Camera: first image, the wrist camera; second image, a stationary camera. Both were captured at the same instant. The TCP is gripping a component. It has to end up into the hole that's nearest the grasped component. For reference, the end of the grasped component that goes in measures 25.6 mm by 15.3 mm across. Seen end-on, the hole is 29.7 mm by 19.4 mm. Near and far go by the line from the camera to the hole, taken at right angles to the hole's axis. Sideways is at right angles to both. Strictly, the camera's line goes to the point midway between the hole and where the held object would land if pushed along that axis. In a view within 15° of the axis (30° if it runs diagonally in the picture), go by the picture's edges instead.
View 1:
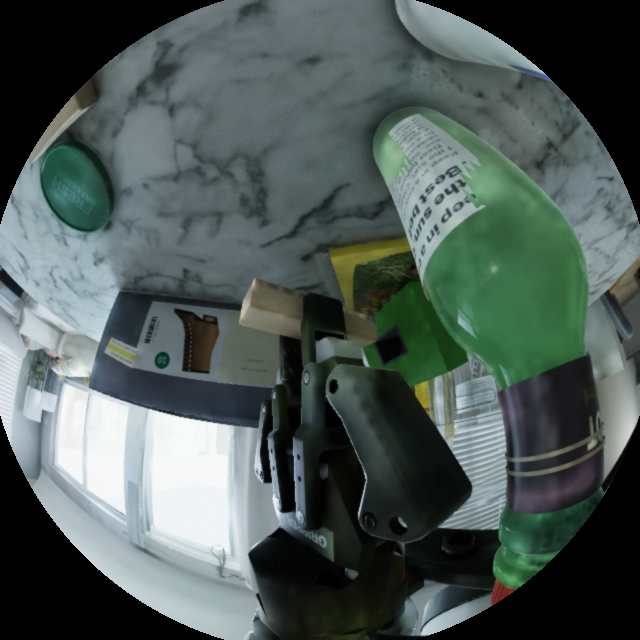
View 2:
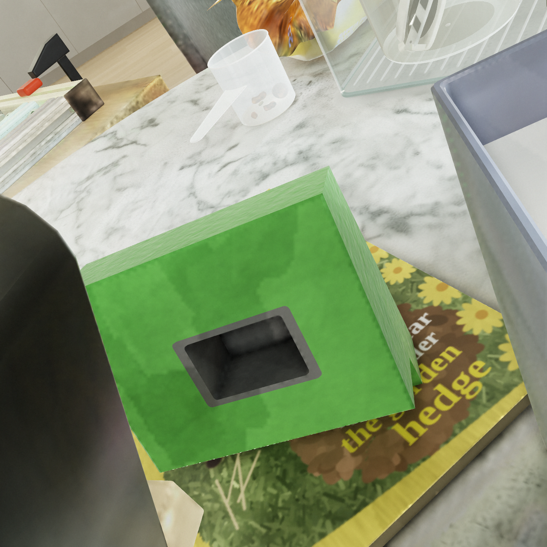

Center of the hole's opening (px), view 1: (389, 346)
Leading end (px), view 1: (364, 335)
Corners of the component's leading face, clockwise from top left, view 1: (351, 330), (376, 317), (378, 341), (352, 351)
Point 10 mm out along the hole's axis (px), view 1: (379, 349)
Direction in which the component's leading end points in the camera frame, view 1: [0.87, 0.23, 0.44]
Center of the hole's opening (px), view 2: (246, 360)
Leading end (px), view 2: (144, 493)
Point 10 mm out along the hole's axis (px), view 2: (238, 382)
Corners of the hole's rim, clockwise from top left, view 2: (182, 346), (280, 314), (310, 373), (214, 401)
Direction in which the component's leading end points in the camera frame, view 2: [0.20, -0.72, 0.67]
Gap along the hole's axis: 34.6 mm
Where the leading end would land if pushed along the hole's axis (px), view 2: (187, 399)
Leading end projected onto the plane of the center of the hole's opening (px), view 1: (402, 327)

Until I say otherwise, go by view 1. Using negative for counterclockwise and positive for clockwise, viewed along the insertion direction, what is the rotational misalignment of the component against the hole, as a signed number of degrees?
+6°

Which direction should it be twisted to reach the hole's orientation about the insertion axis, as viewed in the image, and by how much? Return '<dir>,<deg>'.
counterclockwise,6

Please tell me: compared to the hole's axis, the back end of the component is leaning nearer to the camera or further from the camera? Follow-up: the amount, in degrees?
8° nearer

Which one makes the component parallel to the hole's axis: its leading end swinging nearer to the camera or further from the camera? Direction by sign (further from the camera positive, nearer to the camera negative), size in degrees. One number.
-8

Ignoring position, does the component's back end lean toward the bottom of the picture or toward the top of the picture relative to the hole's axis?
Up

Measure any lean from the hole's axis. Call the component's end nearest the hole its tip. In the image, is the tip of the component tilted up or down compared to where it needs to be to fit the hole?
down

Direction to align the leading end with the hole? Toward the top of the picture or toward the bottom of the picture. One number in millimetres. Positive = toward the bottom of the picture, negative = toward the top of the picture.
11.8

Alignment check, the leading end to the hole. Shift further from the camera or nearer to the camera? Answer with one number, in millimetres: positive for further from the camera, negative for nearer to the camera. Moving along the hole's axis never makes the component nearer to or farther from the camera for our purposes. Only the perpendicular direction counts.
19.8

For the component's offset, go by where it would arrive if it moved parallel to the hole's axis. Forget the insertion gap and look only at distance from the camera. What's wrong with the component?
Too close to the camera.

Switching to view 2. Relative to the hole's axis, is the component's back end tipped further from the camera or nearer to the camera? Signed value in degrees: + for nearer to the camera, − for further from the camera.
-21

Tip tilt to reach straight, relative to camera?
21° away from the camera.
